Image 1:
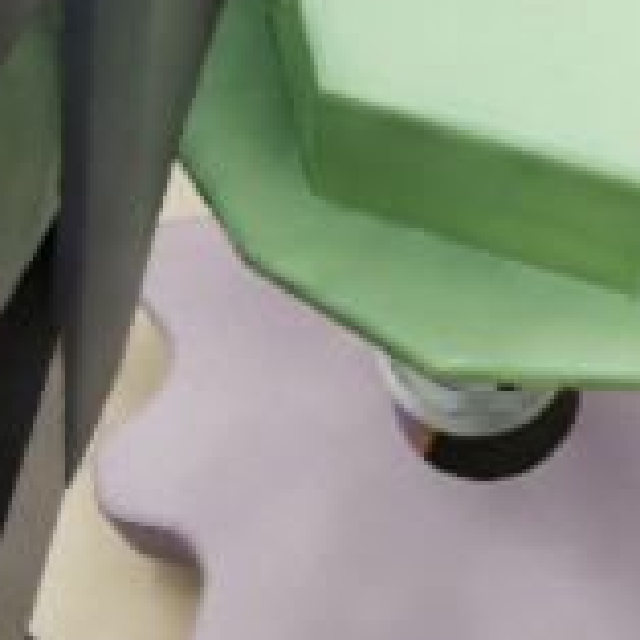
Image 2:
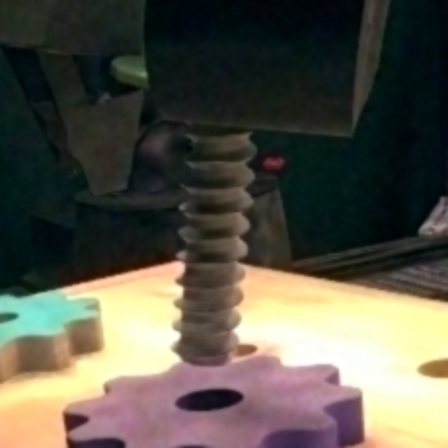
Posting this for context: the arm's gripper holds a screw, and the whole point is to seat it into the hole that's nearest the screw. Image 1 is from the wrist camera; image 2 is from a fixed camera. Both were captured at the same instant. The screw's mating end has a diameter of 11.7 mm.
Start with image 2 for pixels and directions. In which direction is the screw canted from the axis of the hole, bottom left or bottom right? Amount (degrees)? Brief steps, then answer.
Bottom at [201, 357]
30 mm back along its center line: [215, 183]
If it were straight, that would be at [182, 180]
The difference has a component of 32.1 px right
At about 6.18 px/mm, that's 32.1 / 6.18 = 5.2 mm
Its tail end leans asin(5.2 / 30) = 10° that way, so its bottom points left
So: 10 degrees left

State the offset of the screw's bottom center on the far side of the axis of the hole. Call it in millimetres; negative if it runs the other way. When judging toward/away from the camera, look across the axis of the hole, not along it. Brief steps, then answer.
Image 2: bottom at [201, 357], hole at [209, 399]
Image 1: bottom at [462, 351], hole at [485, 389]
Let g be the gap along the axis, d the offset away from image 2's camera, and s the offset to the right in image 2
s ≈ -0.6 mm
In image 2 it looks 7.4 mm out along the axis: 0.95 g + 0.32 d = 7.4
In image 1 it looks 2.6 mm out along the axis: 0.37 g + 0.93 d + 0.05 s = 2.6
Solving: g = 7.9 mm, d = -0.3 mm
So: -0.3

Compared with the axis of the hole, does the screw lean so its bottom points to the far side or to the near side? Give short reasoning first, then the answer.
If it were straight, the screw would be seen about 74° from end-on
It's seen about 68° from end-on
Its tail end leans 74 - 68 = 6° to the near side, so its bottom points to the far side
So: far side
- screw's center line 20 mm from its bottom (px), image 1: [487, 229]
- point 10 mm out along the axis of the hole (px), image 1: [464, 331]
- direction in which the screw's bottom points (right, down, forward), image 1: [0.01, 0.46, 0.89]
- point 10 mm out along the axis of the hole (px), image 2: [203, 344]
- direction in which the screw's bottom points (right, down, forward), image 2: [-0.07, 0.89, 0.45]
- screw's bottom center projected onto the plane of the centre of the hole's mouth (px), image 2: [206, 400]
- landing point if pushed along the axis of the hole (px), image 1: [479, 396]

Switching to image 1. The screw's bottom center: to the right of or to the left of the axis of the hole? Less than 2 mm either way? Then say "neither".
neither

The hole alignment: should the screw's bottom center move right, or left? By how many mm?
0.5 mm right
